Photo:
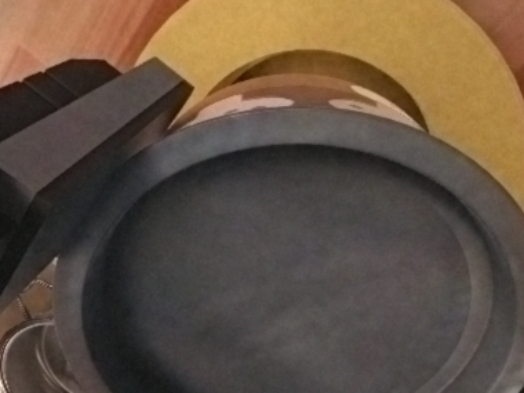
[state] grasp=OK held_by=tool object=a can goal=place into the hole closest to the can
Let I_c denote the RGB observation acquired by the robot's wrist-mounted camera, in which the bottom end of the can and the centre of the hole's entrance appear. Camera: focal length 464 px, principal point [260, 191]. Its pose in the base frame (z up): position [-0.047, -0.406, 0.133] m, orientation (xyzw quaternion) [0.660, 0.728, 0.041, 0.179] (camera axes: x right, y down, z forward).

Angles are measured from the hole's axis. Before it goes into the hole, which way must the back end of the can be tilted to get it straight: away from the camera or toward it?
The back end must be tilted 5.9° toward the camera.
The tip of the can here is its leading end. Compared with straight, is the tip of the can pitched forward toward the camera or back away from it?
The tip is pitched forward toward the camera.
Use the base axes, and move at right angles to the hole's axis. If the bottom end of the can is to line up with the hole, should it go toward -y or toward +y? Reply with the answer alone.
-y
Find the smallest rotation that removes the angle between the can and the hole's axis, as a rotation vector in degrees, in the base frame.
[10, -9, 0]
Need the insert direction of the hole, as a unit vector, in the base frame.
[0.00, 0.00, -1.00]
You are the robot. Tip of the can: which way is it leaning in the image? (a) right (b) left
b
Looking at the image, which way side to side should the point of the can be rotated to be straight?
Right
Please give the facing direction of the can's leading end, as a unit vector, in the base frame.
[-0.15, -0.17, -0.97]
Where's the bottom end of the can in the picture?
[291, 228]
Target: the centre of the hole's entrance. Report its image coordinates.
[303, 188]
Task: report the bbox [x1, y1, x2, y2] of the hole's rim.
[178, 49, 444, 305]
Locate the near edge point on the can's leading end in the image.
[354, 82]
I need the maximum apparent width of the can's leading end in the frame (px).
313
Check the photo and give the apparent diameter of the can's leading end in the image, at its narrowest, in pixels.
270
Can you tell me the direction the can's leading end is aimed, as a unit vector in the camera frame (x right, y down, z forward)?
[0.05, -0.45, 0.89]
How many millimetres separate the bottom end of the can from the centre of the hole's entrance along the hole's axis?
24.6 mm
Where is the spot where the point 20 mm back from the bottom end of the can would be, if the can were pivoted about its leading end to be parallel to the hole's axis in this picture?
[273, 276]
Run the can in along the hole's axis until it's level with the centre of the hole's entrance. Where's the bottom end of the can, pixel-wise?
[305, 191]
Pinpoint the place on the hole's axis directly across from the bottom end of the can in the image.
[288, 224]
